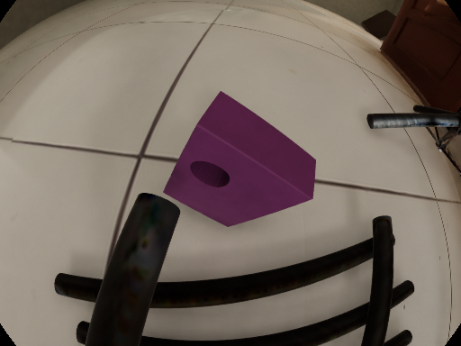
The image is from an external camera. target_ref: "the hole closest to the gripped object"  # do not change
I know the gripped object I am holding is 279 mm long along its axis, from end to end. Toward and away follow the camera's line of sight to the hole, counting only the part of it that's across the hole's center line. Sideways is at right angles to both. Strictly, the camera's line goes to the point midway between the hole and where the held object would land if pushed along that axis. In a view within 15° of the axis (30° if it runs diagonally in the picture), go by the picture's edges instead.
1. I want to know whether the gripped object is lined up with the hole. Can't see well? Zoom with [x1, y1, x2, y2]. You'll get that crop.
[90, 66, 370, 346]
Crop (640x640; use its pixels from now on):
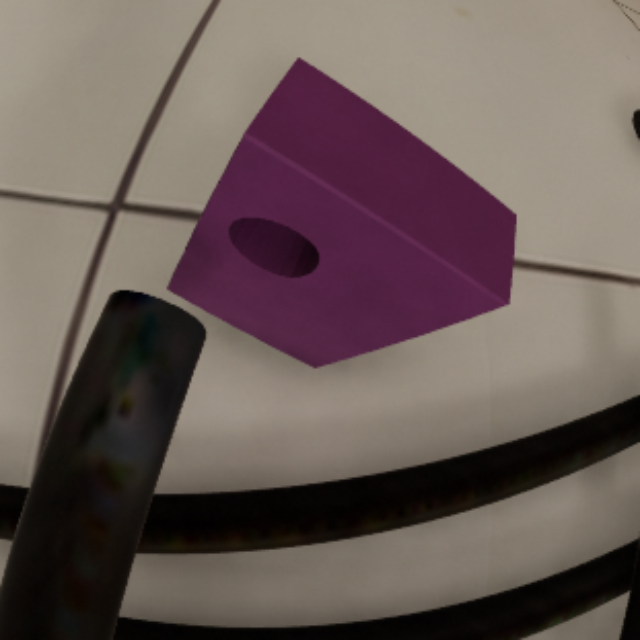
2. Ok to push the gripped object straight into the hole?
No. Swing the gripped object's back end 5° left and 6° to the far side, pivoting on its leading end. Shift the gripped object 12.5 mm right and 0.7 mm to the far side. Then slide it straight in.
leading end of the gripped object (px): (159,320)
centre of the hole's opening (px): (274,249)
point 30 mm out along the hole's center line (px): (207,395)
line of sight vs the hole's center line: 61°
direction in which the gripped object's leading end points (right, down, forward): [0.20, -0.77, 0.60]
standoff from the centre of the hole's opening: 22.5 mm
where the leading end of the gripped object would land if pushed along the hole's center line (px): (217,217)
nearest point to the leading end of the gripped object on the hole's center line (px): (225,355)
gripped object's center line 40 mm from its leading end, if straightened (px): (57,537)
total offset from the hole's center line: 12.5 mm
